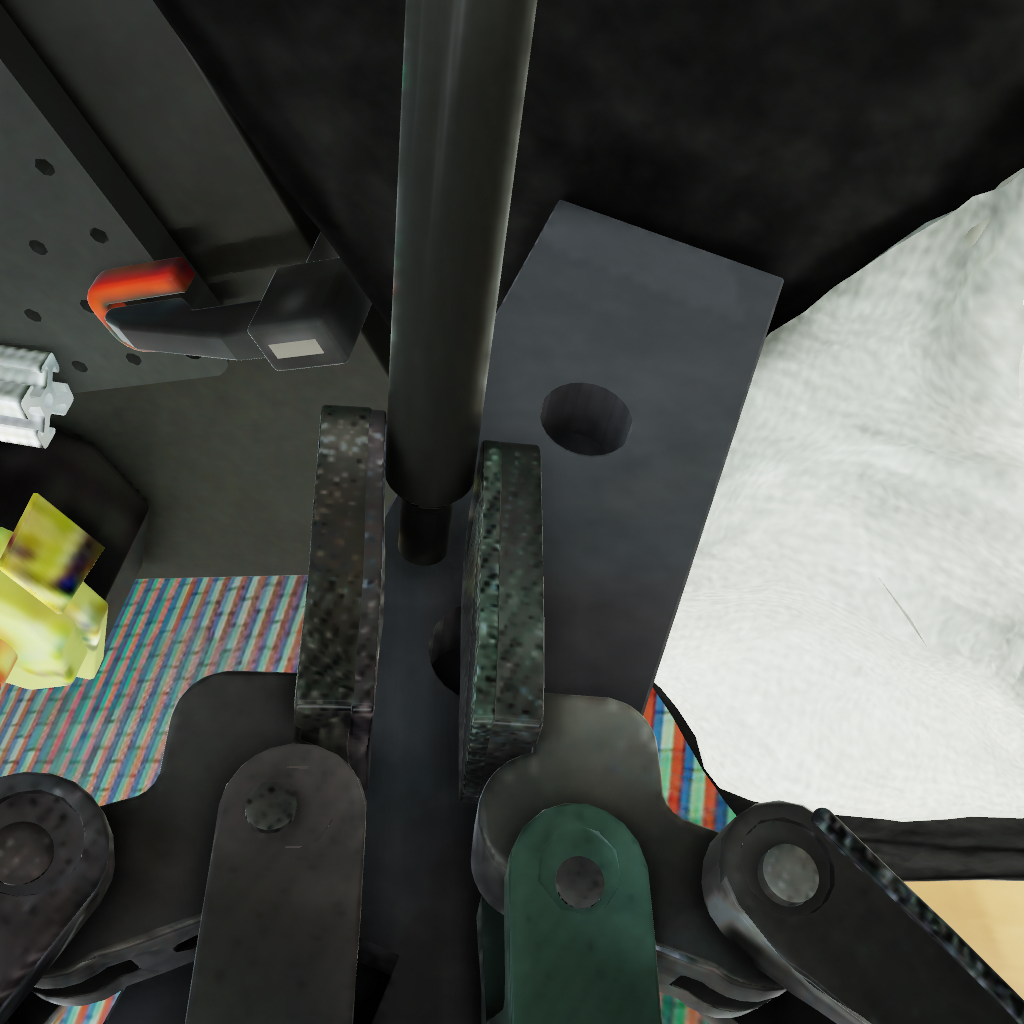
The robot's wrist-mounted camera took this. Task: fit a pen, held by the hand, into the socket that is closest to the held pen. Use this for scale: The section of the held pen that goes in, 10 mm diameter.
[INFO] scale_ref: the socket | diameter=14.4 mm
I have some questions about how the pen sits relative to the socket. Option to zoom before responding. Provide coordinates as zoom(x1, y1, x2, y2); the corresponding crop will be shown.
zoom(180, 300, 680, 800)
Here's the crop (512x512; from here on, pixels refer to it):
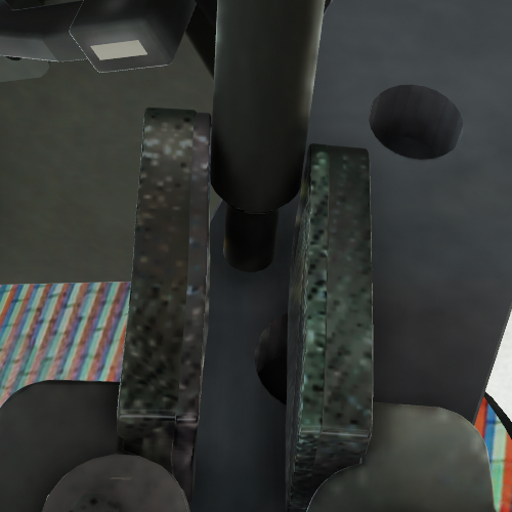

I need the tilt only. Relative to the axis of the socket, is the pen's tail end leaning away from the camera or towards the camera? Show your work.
If it were straight, the pen would be seen about 32° from end-on
It's seen about 41° from end-on
Its tail end leans 41 - 32 = 9° away from the camera, so its leading end points towards the camera
Answer: Away

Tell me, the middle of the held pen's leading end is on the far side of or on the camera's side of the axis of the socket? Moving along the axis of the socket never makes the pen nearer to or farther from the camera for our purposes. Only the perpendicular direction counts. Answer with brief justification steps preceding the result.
Leading end at (249, 252), socket at (311, 359)
Gap along the axis ≈ 14.1 mm
Pushed straight in, it lands at (242, 310)
Its miss has a component of 36.6 px away from the camera
Scale that way ≈ 6.92 px/mm
Offset = 36.6 / 6.92 = 5.3 mm
Answer: Far side

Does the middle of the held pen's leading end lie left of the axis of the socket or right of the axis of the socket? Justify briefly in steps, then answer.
Leading end at (249, 252), socket at (311, 359)
Gap along the axis ≈ 14.1 mm
Pushed straight in, it lands at (242, 310)
Its miss has a component of 76.0 px left
Scale that way ≈ 7.79 px/mm
Offset = 76.0 / 7.79 = 9.8 mm
Answer: Left
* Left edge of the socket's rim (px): (255, 349)
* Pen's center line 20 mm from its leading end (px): (260, 128)
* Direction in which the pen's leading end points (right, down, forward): [-0.12, 0.68, 0.72]
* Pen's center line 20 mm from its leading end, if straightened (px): (260, 151)
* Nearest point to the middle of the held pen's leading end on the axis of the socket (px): (324, 304)
